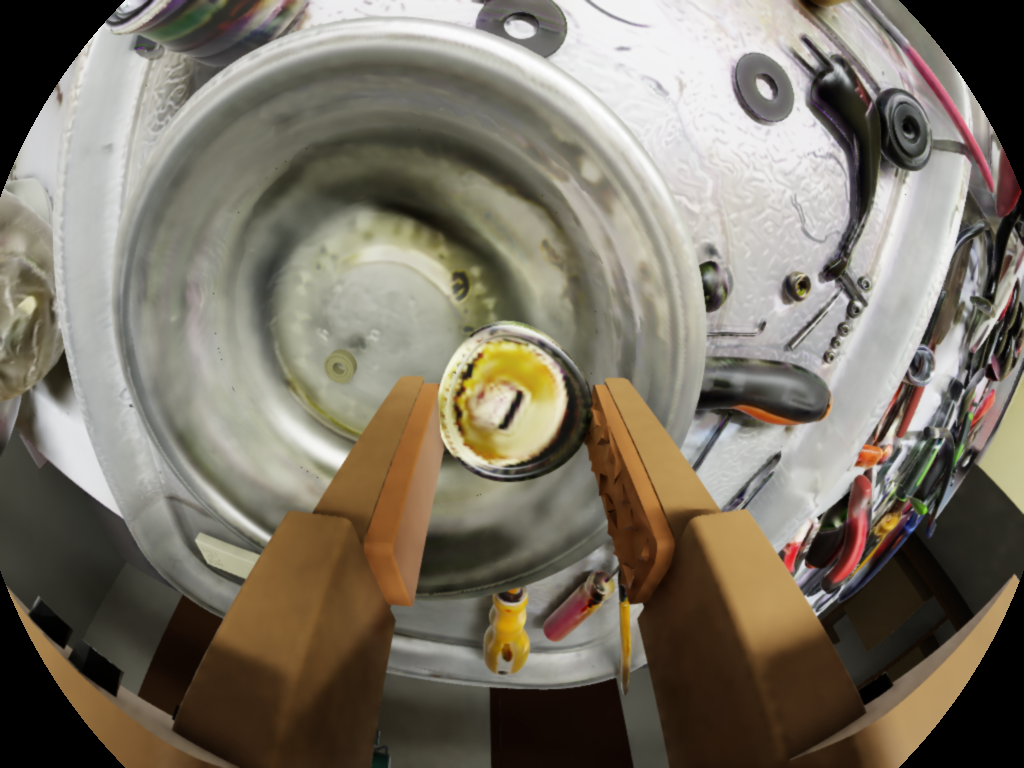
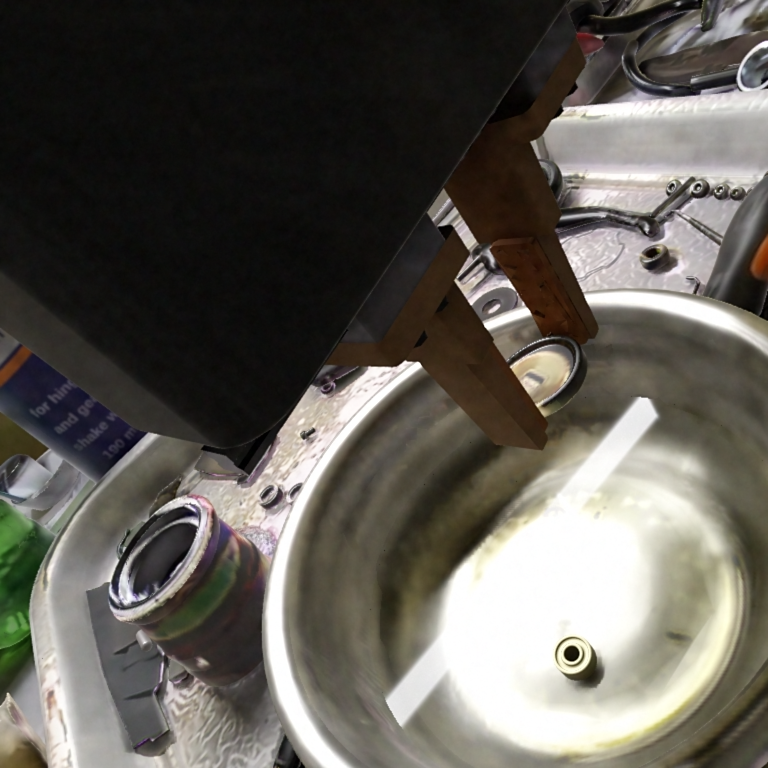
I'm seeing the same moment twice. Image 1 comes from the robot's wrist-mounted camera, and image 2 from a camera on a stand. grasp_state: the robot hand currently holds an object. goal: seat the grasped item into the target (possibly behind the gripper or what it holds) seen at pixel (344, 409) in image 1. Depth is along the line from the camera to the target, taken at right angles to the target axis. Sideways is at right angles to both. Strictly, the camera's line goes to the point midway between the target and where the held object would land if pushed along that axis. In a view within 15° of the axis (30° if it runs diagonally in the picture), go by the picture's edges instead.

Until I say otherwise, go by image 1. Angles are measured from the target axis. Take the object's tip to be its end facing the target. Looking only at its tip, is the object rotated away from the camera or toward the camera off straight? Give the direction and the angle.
Away from the camera, 7°
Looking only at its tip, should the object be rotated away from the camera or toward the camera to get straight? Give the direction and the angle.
Toward the camera, 7°
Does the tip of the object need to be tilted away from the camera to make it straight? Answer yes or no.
no
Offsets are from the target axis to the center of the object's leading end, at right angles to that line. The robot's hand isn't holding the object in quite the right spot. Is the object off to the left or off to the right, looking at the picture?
It's off to the right.
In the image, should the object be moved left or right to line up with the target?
Left
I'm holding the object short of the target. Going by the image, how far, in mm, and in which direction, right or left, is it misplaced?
28.6 mm, right
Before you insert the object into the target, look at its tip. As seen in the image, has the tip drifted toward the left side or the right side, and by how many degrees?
The right side, 4 degrees
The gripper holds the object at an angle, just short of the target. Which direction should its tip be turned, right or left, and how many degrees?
Left, 4 degrees
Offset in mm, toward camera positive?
15.4 mm
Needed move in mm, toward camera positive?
-15.4 mm
